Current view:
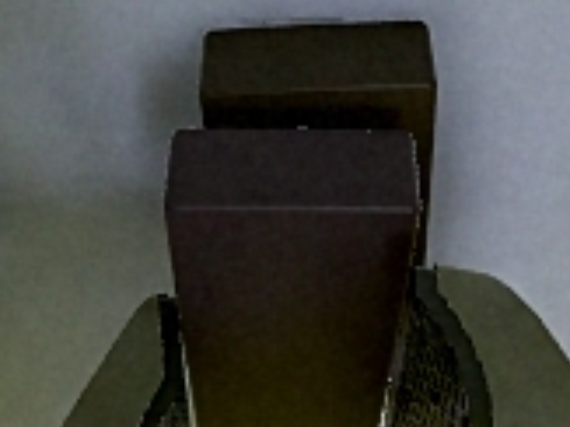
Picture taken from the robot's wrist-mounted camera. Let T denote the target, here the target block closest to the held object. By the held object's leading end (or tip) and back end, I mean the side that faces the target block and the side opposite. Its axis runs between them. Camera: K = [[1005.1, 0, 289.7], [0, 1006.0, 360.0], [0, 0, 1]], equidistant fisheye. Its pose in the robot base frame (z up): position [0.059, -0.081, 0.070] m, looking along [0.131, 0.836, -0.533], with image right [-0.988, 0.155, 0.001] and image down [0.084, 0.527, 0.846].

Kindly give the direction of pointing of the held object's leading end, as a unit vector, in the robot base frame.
[0.00, -0.02, -1.00]
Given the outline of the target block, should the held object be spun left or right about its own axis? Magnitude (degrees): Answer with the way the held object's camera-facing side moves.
4° left
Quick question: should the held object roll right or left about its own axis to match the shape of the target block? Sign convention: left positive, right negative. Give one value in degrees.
4
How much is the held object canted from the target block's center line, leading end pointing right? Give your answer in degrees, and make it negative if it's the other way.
0
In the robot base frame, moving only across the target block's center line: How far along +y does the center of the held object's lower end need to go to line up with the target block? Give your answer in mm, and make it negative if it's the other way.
-1
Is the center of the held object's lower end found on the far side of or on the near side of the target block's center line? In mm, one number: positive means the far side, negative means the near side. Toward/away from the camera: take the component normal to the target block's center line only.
2
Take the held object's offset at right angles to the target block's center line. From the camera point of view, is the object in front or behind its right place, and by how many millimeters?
Behind, 2 mm
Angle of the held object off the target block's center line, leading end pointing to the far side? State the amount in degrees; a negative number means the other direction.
-1
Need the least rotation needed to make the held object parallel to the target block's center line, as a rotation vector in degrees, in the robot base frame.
[1, 0, 0]
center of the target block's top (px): (325, 241)
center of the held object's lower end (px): (289, 271)
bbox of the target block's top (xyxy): [192, 80, 441, 357]
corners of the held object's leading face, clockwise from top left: (168, 124), (414, 126), (374, 377), (200, 376)
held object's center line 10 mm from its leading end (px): (289, 331)
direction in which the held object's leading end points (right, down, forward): [0.00, -0.86, 0.51]
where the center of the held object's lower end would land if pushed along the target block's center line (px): (289, 249)
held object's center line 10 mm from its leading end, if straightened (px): (289, 330)
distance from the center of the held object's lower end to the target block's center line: 6 mm
